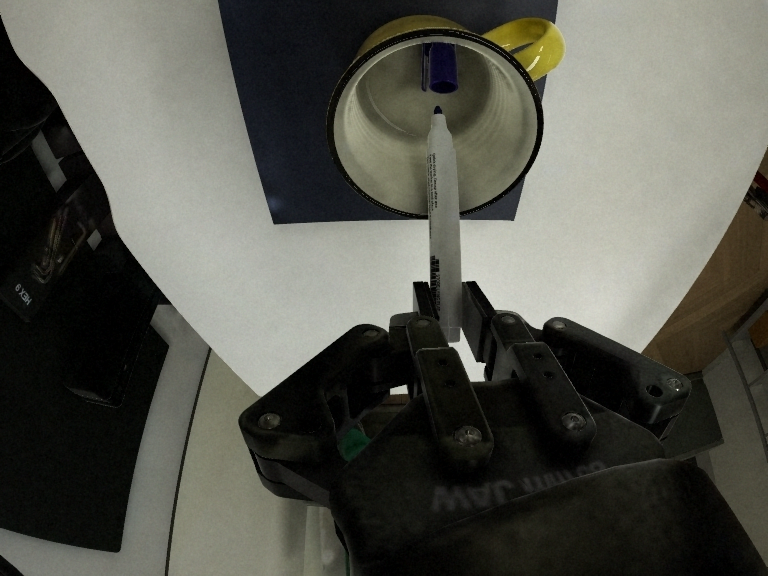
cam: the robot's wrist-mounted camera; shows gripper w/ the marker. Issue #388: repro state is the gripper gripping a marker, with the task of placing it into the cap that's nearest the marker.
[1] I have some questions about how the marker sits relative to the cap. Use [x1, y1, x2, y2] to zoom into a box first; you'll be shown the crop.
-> [370, 60, 470, 160]
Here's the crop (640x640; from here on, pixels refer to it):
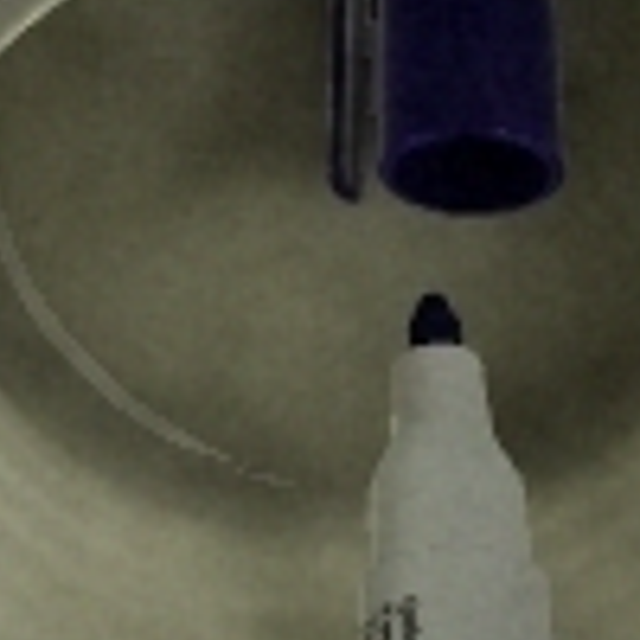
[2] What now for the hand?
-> Swing the marker's rear end 3 deg left and 7 deg to the far side, pivoting on its leading end. Shift the marker 3.4 mm right and 3.3 mm to the near side. Then push it straight in.
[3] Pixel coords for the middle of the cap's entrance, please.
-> [471, 174]
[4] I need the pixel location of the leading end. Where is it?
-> [432, 293]
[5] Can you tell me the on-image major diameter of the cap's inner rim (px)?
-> 159
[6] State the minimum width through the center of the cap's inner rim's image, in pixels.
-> 75
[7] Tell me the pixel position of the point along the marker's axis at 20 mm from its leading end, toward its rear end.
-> [446, 495]
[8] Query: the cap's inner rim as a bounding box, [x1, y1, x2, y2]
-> [392, 136, 550, 211]
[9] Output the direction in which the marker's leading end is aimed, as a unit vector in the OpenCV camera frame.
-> [0.00, -1.00, 0.09]
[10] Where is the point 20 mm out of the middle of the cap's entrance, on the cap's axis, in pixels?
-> [474, 383]
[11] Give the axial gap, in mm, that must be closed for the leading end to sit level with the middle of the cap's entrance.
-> 10.1 mm
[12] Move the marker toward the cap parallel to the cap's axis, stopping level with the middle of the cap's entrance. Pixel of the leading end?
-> [431, 192]
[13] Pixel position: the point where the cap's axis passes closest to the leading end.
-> [473, 277]
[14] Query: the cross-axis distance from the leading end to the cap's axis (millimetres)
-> 4.7
